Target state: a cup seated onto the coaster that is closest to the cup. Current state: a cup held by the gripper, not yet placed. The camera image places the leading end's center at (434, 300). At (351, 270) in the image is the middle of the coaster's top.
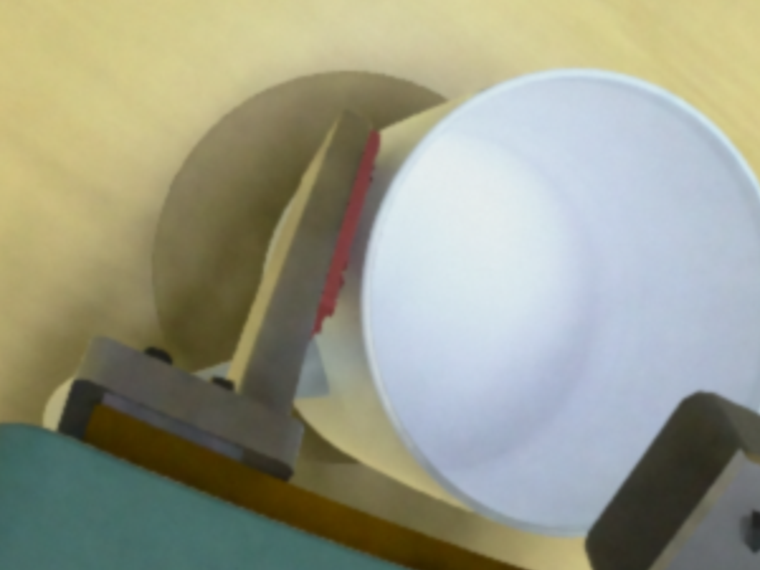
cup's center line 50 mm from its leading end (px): (505, 301)
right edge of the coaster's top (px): (540, 263)
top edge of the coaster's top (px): (350, 69)

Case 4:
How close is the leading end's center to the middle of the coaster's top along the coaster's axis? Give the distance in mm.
Unclear when looking along the axis: about 7 to 33 mm. A look from the side would help.
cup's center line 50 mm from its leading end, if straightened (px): (492, 327)
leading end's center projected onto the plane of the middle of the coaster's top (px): (423, 295)

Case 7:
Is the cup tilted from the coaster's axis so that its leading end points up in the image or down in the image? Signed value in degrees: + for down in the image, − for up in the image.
+6

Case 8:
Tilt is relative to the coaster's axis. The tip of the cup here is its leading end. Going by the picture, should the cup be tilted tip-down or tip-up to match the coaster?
tip-up

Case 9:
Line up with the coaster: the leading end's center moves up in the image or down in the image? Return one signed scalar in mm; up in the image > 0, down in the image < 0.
+7.2

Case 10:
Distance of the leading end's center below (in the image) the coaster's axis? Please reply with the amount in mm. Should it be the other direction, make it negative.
+7.2

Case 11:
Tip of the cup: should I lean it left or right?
Right.

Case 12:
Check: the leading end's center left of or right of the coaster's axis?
right

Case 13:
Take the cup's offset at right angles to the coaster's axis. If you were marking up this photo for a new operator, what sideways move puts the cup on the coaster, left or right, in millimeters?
Left, 18.7 mm
